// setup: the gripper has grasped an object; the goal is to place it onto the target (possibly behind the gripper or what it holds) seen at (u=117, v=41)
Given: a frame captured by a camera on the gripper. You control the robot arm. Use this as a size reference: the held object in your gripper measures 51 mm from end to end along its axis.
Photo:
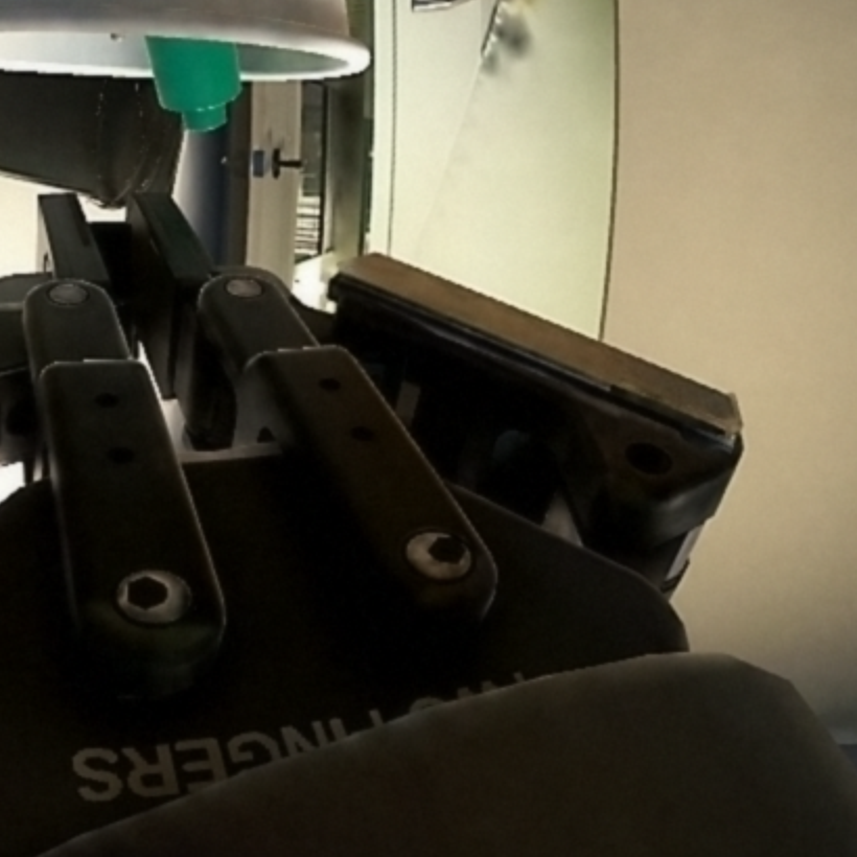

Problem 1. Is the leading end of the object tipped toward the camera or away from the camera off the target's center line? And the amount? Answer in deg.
4° away
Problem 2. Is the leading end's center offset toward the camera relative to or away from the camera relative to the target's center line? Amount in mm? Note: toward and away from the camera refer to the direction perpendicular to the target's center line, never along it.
Can't tell exactly from this view: somewhere between 16.0 mm toward and 1.0 mm away. A closer look or another angle would help.
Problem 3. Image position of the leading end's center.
[100, 222]
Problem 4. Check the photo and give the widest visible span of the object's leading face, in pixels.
68
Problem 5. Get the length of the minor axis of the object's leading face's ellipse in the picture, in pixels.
3
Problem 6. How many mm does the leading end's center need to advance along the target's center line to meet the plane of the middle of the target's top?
32.5 mm
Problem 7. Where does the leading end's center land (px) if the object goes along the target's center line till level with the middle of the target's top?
[106, 40]
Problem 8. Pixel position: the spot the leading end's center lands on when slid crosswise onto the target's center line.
[112, 222]
